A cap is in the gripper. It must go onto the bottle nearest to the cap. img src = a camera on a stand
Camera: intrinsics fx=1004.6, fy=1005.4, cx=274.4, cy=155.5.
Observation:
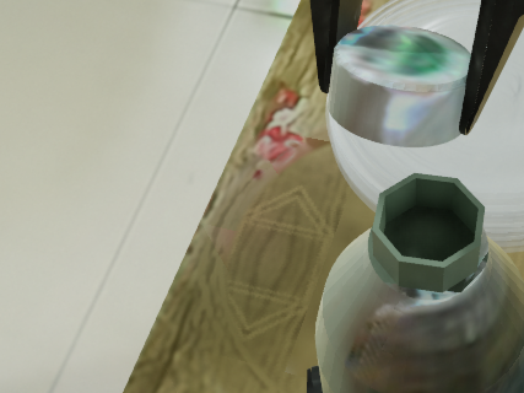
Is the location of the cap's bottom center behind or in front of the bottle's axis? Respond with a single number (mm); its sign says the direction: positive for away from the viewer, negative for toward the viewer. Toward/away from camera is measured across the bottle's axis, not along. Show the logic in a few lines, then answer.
Bottom at (396, 113), bottle at (428, 218)
Gap along the axis ≈ 18.5 mm
Pushed straight on, it lands at (396, 164)
Its miss has a component of 52.9 px away from the viewer
Scale that way ≈ 3.66 px/mm
Offset = 52.9 / 3.66 = 14.5 mm
Answer: 14.5
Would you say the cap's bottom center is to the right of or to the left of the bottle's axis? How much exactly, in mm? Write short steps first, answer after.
Bottom at (396, 113), bottle at (428, 218)
Gap along the axis ≈ 18.5 mm
Pushed straight on, it lands at (396, 164)
Its miss has a component of 32.6 px to the left
Scale that way ≈ 4.49 px/mm
Offset = 32.6 / 4.49 = 7.3 mm
Answer: Left, 7.3 mm
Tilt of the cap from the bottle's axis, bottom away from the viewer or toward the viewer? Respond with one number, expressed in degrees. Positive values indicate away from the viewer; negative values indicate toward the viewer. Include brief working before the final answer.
If it were straight, the cap would be seen about 39° from end-on
It's seen about 62° from end-on
Its rear end leans 62 - 39 = 23° away from the viewer, so its bottom points toward the viewer
Answer: -23
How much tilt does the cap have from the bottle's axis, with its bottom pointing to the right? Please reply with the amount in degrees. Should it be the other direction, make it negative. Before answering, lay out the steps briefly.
Bottom at (396, 113)
10 mm back along its center line: (403, 71)
If it were straight, that would be at (396, 83)
The difference has a component of 6.4 px to the right
At about 4.84 px/mm, that's 6.4 / 4.84 = 1.3 mm
Its rear end leans asin(1.3 / 10) = 7° that way, so its bottom points to the left
Answer: -7
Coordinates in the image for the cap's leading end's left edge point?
(325, 104)
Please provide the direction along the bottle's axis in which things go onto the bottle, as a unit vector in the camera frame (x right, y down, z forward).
[0.10, 0.60, 0.79]
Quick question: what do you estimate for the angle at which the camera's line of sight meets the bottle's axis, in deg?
33°
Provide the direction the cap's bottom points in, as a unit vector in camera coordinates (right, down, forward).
[-0.08, 0.85, 0.51]
